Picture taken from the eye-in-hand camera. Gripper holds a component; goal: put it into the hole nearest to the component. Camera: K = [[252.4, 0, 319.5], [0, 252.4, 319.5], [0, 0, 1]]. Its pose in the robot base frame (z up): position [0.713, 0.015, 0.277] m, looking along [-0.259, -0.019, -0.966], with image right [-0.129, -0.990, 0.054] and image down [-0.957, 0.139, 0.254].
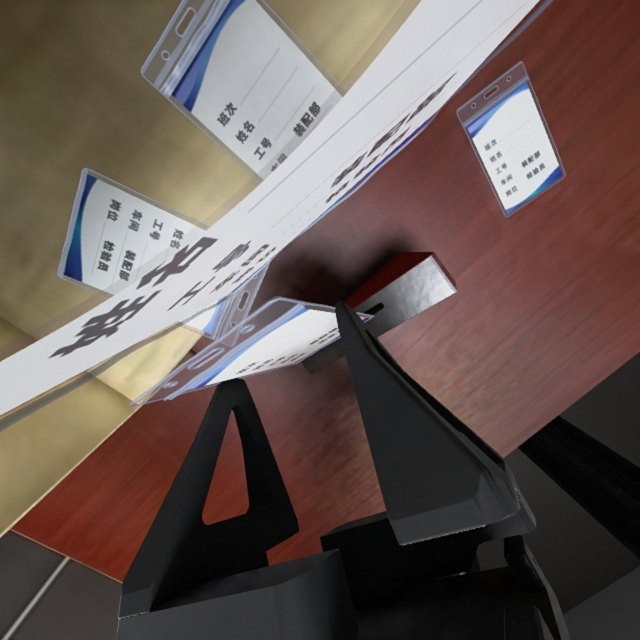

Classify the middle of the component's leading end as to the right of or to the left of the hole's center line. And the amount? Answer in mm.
right, 0.6 mm
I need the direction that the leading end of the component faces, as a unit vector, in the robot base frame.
[-0.31, -0.42, -0.85]
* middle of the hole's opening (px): (344, 329)
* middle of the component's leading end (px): (332, 341)
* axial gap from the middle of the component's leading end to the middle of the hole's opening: 26.0 mm
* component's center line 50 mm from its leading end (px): (299, 346)
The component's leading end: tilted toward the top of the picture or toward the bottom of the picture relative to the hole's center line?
down
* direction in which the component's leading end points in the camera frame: [0.41, 0.03, 0.91]
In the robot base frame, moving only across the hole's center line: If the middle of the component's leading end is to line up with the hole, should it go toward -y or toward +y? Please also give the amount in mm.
+y, 0.5 mm
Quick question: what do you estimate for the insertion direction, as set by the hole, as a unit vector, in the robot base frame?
[0.00, -0.48, -0.88]
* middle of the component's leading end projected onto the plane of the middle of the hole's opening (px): (345, 329)
